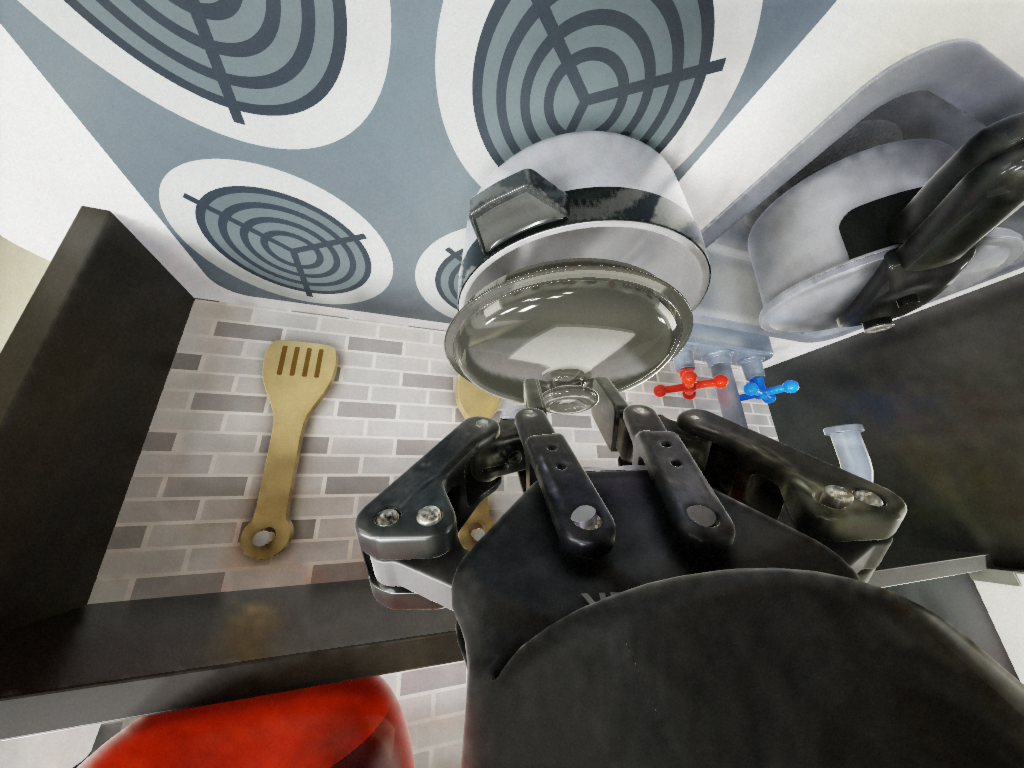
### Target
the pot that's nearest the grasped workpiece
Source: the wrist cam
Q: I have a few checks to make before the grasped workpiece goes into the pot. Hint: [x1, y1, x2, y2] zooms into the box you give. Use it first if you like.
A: [390, 100, 840, 550]
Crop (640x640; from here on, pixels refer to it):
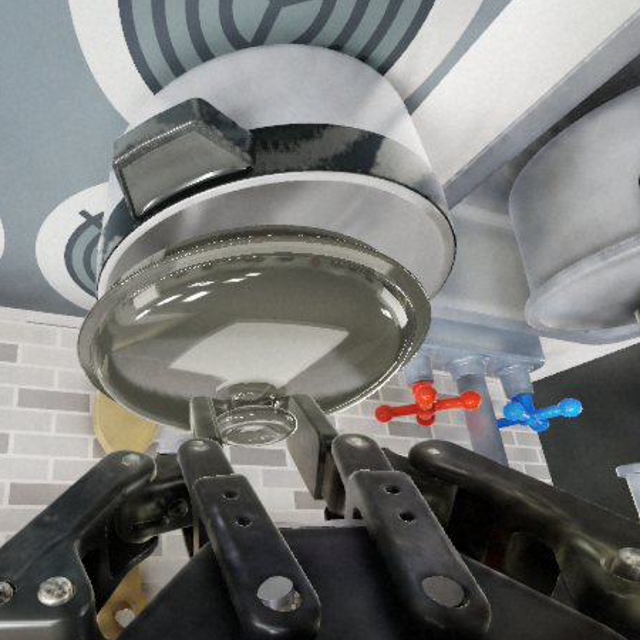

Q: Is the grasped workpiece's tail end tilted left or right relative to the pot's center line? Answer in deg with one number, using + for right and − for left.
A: +1

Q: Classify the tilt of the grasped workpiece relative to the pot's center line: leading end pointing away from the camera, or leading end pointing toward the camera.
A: Away

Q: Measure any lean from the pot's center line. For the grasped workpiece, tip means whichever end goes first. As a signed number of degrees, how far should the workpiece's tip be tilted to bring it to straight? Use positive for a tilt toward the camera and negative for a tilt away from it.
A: +5°

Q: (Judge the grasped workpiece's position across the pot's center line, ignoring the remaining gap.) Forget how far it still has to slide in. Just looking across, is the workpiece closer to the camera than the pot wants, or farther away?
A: farther away

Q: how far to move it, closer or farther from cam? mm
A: closer, 5 mm

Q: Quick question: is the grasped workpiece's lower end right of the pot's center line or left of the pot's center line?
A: Left

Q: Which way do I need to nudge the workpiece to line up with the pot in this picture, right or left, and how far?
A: Right, 9 mm

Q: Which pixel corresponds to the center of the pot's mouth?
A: [265, 305]

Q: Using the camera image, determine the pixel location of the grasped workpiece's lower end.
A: [244, 337]

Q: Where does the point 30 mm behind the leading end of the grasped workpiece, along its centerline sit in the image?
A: [251, 410]

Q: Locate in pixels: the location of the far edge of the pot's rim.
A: [268, 368]

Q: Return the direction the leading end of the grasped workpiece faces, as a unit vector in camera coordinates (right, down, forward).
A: [-0.02, -0.91, 0.42]

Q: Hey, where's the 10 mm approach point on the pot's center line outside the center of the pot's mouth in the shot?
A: [268, 329]

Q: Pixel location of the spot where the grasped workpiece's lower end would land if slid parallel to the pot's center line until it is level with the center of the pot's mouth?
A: [242, 314]
